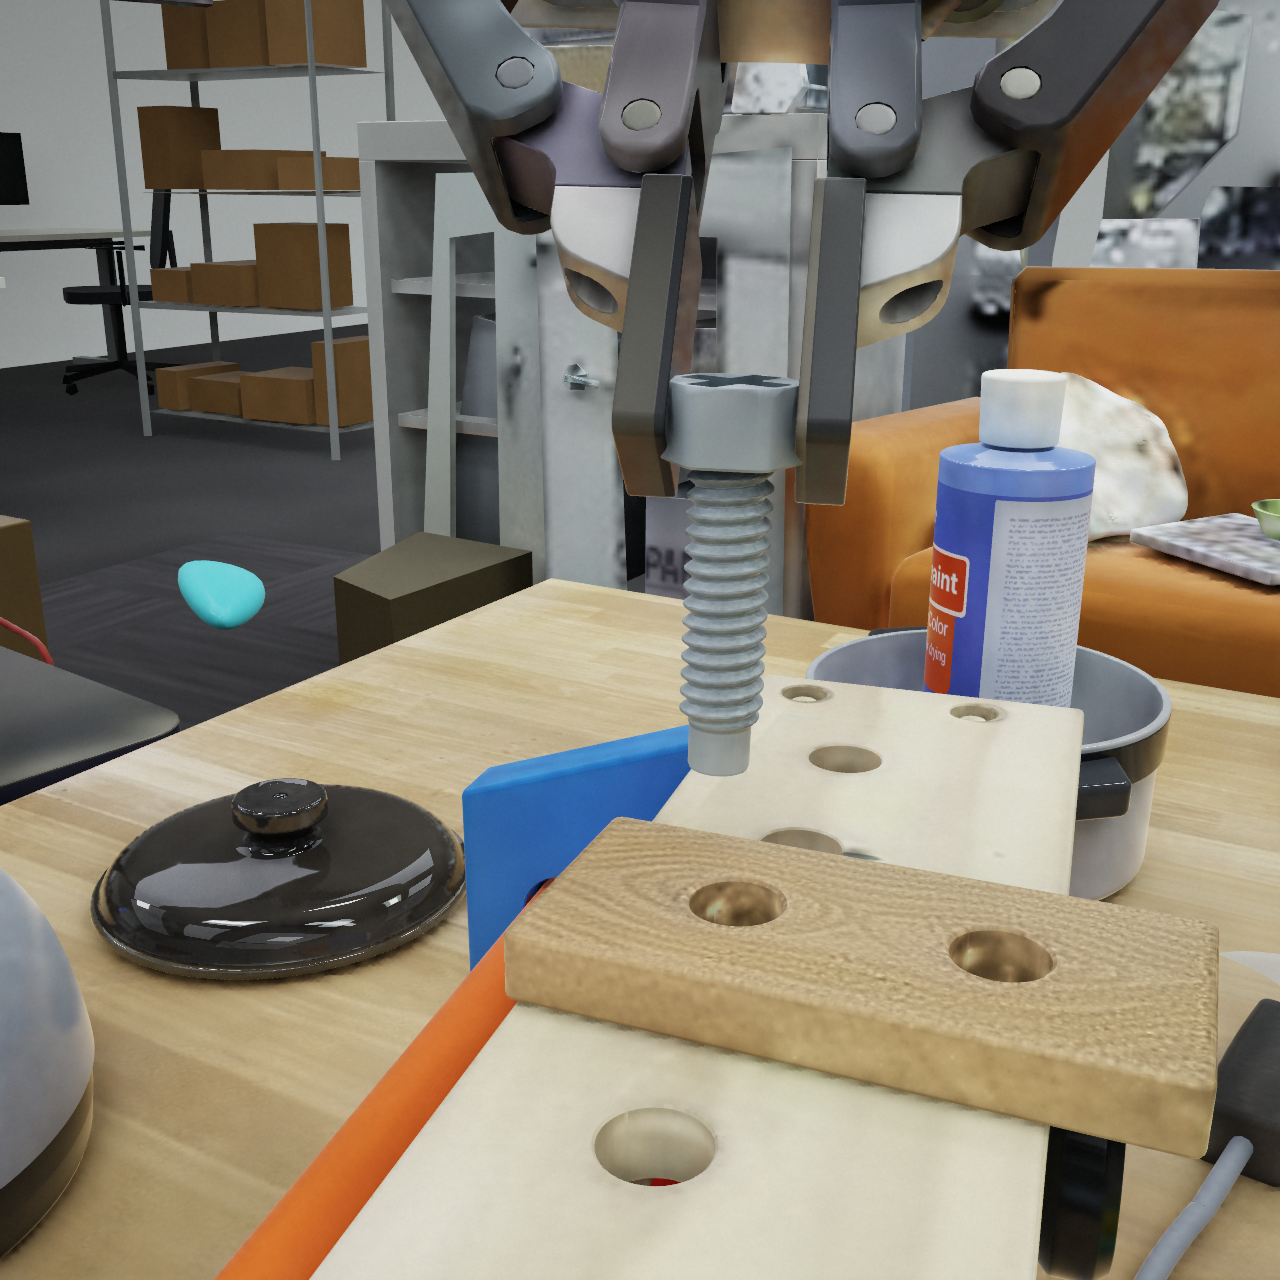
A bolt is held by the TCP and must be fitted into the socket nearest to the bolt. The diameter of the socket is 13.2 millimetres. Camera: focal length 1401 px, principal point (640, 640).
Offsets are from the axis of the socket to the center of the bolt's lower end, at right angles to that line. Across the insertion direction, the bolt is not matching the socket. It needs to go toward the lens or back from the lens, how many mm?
Toward the lens, 1.8 mm.

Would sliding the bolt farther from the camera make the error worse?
Yes

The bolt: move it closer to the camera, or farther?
Closer

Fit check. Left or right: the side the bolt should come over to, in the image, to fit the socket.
Right
